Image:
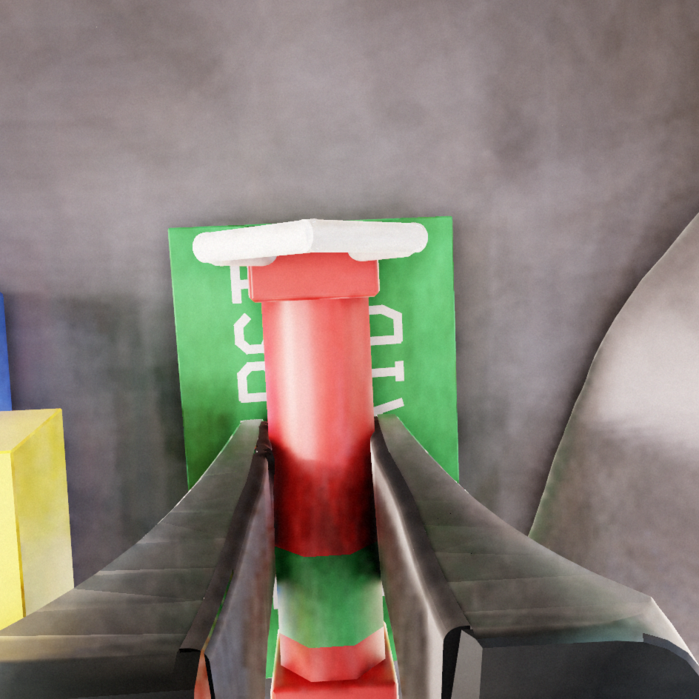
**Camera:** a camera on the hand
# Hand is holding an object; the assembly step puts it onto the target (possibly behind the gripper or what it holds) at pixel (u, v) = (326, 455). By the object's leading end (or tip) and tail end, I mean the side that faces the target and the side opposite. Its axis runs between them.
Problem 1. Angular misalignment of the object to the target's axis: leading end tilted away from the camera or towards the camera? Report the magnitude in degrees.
6 degrees away
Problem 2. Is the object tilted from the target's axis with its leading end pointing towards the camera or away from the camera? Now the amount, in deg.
6 degrees away
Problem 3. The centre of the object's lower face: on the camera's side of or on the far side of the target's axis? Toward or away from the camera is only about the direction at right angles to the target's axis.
camera's side
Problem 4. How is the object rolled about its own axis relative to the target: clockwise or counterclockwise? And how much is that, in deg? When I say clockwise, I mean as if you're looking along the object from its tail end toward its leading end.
0 degrees
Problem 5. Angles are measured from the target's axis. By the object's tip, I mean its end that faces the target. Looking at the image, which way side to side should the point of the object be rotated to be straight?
Left
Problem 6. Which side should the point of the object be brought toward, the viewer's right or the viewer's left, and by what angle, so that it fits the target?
The viewer's left, 4°
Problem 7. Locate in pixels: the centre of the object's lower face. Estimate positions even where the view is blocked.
[323, 460]
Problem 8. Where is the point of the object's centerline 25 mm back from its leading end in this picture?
[324, 501]
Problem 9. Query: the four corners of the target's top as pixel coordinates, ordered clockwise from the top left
[165, 226], [454, 213], [465, 654], [202, 689]
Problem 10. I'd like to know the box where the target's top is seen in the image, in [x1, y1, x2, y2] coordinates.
[165, 213, 465, 689]
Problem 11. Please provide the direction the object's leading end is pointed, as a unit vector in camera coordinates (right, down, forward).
[-0.03, -0.04, 1.00]
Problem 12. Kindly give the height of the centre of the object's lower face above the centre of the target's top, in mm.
4.9
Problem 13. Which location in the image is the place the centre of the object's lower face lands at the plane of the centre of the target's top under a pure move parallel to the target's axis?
[320, 453]
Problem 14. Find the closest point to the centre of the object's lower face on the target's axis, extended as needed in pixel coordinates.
[329, 463]
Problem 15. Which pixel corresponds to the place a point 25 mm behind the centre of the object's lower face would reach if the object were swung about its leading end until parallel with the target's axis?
[341, 511]
